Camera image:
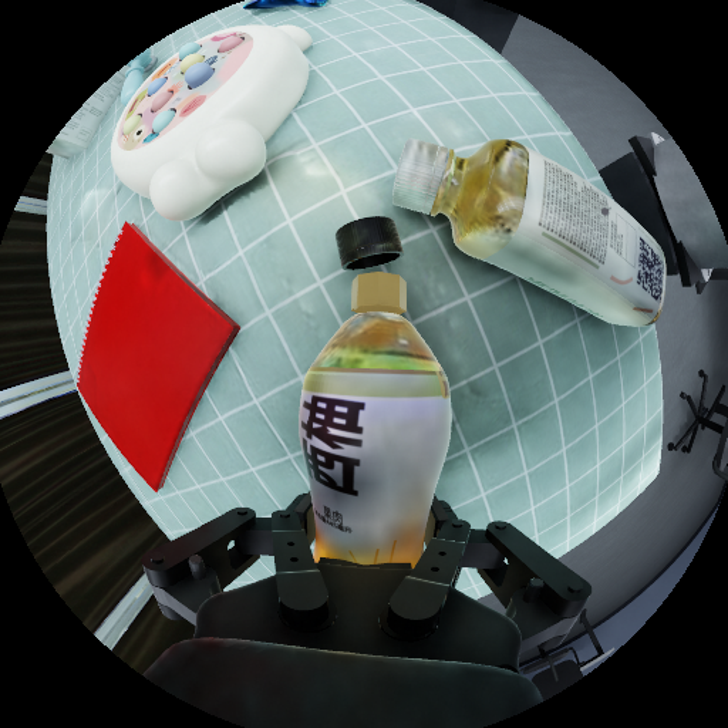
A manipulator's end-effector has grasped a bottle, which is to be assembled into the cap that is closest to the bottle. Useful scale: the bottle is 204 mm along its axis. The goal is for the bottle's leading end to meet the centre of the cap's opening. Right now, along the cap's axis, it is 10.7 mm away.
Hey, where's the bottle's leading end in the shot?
(379, 281)
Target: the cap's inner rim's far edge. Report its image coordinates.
(374, 266)
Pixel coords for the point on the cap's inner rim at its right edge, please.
(400, 255)
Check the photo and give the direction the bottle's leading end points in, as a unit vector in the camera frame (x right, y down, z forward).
[0.03, -1.00, 0.03]
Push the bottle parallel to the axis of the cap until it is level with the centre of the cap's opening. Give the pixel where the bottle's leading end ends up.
(374, 260)
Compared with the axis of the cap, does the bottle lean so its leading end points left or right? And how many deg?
right, 14°
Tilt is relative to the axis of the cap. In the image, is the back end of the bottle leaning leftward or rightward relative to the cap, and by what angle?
Leftward, 14°
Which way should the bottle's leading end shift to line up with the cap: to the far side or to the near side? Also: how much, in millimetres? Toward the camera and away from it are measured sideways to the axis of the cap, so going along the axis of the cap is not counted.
Can't tell exactly from this view: probably between 5.0 mm to the near side and 9.0 mm to the far side. I'd look again from closer, or from another side.
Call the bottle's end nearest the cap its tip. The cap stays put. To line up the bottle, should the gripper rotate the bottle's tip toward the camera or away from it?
Rotate the tip 12° toward the camera.
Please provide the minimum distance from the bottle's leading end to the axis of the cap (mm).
2.7 mm
